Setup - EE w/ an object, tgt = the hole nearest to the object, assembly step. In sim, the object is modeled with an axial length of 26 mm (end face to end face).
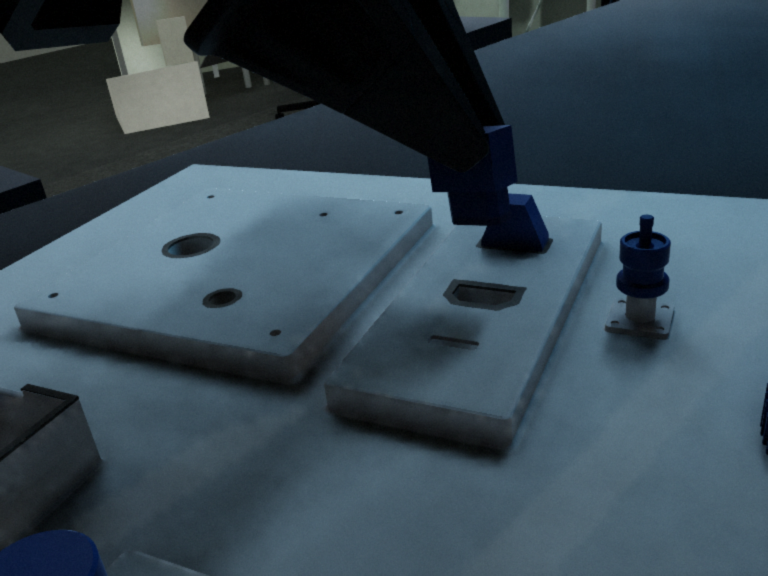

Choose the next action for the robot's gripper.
Swing the object's back end 4° right and 10° to the near side, pivoting on its bottom. Then slide it straight in.
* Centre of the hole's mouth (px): (482, 294)
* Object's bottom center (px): (479, 221)
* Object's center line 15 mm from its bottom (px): (473, 170)
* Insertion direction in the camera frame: [0.10, 0.88, 0.47]
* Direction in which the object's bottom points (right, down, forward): [0.16, 0.94, 0.30]
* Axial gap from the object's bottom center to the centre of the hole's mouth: 24.1 mm
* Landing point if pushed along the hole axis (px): (482, 294)
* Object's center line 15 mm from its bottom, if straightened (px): (477, 172)
